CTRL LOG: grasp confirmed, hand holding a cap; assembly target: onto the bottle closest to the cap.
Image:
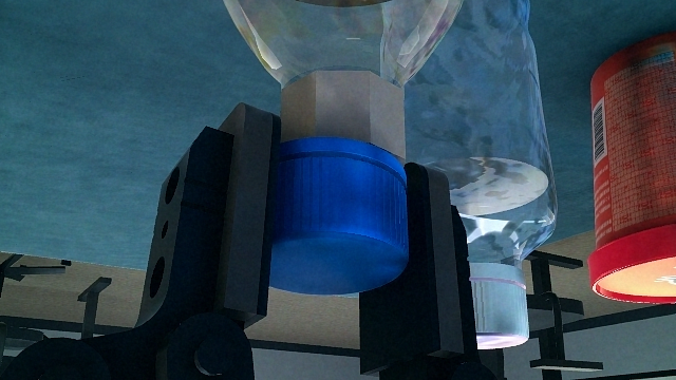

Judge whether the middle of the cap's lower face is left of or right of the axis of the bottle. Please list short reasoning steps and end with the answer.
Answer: Leading end at (325, 180), bottle at (341, 169)
Gap along the axis ≈ 2.5 mm
Pushed straight on, it lands at (325, 168)
Its miss has a component of 16.4 px left
Scale that way ≈ 5.24 px/mm
Offset = 16.4 / 5.24 = 3.1 mm
Final answer: Left
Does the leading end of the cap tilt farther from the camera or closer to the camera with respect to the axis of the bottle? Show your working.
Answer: If it were straight, the cap would be seen about 68° from end-on
It's seen about 60° from end-on
Its tail end leans 68 - 60 = 8° closer to the camera, so its leading end points farther from the camera
Final answer: Farther
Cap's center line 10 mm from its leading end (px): (324, 228)
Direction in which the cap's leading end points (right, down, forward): [0.00, -0.87, 0.49]
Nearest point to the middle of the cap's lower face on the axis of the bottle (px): (341, 181)
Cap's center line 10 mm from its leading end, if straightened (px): (324, 231)
